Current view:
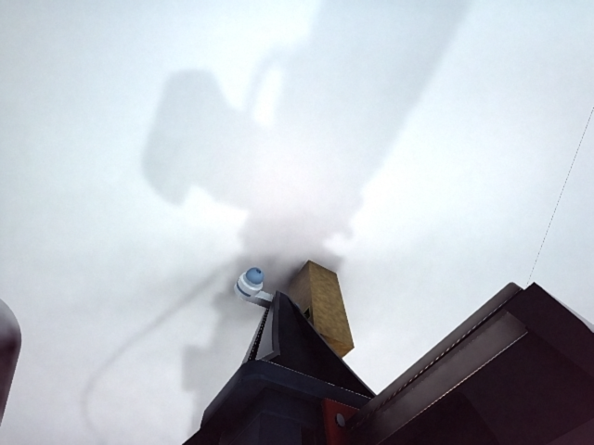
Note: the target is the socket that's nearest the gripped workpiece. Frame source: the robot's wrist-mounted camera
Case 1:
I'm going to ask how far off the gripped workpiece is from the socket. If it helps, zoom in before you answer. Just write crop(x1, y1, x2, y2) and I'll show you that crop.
crop(230, 270, 330, 370)
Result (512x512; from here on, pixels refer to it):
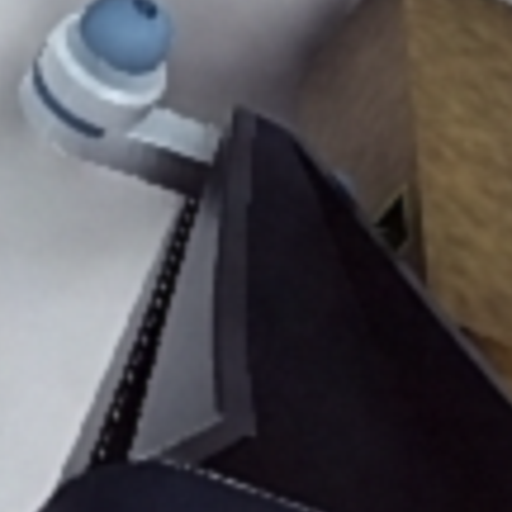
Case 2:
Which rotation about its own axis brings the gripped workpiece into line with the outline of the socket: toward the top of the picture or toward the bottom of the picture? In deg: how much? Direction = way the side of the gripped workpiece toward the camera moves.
Can't tell exactly from this view: somewhere between 7° up and 31° down. I'd look again from closer, or from another side.
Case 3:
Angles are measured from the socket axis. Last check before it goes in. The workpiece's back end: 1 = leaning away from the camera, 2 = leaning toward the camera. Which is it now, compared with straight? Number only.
2
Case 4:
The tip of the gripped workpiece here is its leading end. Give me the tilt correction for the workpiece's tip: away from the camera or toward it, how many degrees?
Toward the camera, 3°
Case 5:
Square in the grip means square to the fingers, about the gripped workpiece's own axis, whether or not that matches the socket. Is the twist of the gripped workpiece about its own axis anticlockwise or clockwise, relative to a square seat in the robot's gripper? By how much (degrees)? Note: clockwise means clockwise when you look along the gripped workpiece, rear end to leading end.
Hard to tell from this view: somewhere between 25° clockwise and 14° anticlockwise. I'd look again from closer, or from another side.
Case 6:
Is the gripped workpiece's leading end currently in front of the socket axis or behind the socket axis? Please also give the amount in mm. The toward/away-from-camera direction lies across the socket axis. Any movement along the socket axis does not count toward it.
2 mm behind
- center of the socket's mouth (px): (389,232)
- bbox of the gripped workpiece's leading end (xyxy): [327, 178, 358, 251]
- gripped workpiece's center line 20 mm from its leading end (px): (198,156)
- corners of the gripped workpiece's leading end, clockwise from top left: (353,178), (358,219), (331,251), (327,210)
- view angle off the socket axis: 64°
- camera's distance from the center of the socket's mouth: 14.9 cm
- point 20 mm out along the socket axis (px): (245,171)
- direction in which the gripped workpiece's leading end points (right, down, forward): [0.84, 0.46, 0.30]
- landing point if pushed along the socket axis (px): (382,231)
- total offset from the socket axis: 2 mm
